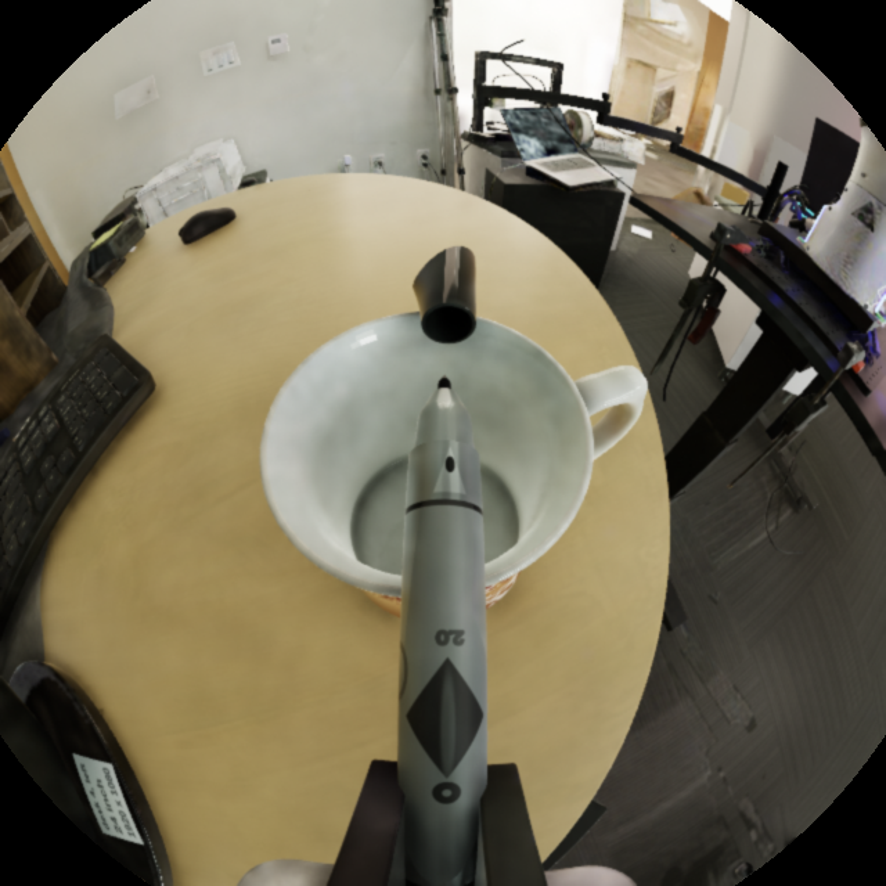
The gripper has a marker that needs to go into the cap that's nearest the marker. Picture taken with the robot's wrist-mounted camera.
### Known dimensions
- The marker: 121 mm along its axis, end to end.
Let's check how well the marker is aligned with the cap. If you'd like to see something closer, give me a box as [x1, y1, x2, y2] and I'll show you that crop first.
[310, 270, 570, 530]
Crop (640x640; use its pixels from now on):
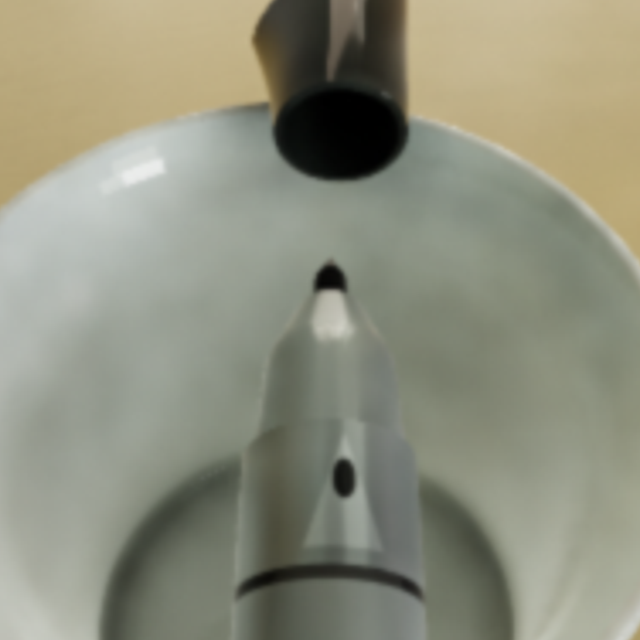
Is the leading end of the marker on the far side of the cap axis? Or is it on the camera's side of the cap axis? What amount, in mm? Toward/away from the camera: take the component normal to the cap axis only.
camera's side, 2.3 mm
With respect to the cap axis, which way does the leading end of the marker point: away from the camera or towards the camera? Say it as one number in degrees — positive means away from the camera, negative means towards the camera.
+1
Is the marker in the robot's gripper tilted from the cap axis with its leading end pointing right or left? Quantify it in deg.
left, 1°
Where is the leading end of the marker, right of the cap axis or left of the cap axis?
left
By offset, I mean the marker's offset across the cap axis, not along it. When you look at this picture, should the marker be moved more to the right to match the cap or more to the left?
right
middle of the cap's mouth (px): [340, 134]
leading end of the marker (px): [330, 257]
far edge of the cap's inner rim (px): [339, 177]
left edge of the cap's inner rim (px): [281, 133]
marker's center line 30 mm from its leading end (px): [329, 527]
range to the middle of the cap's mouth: 10.9 cm
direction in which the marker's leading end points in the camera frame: [0.01, -0.85, 0.53]
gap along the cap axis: 22.1 mm
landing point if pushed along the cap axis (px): [334, 119]
